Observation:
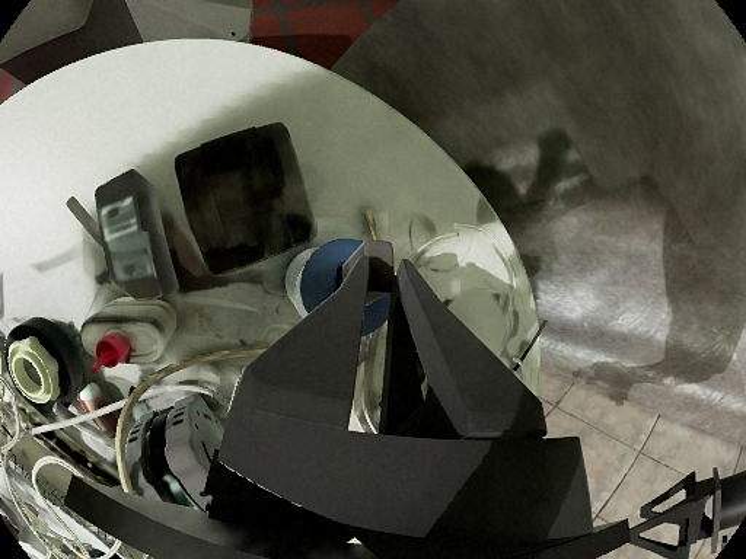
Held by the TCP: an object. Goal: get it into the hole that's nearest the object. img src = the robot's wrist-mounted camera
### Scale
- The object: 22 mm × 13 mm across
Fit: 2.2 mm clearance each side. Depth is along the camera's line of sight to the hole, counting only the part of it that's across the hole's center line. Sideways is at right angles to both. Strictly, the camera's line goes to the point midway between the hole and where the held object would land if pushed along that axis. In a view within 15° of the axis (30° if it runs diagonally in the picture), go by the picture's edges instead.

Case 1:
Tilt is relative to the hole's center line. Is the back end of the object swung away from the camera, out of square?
Yes
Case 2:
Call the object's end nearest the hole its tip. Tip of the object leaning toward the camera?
Yes
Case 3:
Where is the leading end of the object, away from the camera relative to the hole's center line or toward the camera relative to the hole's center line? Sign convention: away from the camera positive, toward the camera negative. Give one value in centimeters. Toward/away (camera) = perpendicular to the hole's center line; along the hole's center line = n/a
0.03
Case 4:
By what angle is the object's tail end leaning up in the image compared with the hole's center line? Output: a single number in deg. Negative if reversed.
5
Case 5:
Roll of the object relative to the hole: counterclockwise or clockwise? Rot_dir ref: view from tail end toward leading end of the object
counterclockwise
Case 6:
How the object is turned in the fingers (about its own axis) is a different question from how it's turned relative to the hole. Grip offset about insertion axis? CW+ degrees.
-11°
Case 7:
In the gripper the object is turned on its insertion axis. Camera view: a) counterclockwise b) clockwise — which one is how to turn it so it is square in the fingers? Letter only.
b
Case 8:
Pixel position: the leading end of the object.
(353,285)
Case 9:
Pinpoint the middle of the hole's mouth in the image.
(350,287)
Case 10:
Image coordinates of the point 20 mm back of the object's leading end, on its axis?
(366,275)
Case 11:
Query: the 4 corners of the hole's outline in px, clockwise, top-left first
(338,259), (369,265), (363,314), (331,309)
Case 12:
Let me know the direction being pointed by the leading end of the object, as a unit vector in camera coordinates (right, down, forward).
[-0.35, 0.25, 0.90]
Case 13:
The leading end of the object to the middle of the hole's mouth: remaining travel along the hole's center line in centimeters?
Hard to tell from this far: about 0.00 to 1.00 cm. A closer look would help.
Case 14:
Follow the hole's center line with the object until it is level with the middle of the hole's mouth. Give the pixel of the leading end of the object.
(351,286)
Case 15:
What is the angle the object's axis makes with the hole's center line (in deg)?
6
